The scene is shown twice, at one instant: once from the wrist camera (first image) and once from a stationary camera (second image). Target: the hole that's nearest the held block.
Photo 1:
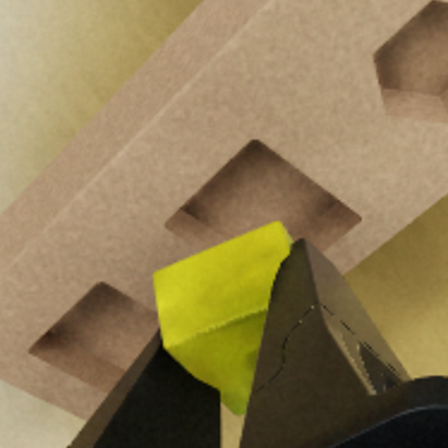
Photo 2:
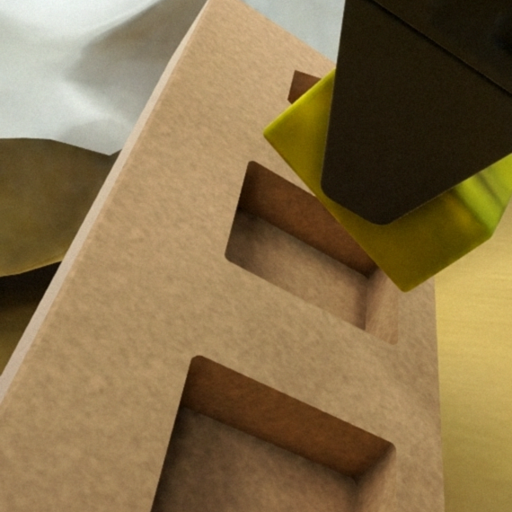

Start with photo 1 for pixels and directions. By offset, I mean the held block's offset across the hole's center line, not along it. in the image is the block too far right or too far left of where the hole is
too far left
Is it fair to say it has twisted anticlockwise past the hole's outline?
No
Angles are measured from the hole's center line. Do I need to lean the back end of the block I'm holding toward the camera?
Yes.
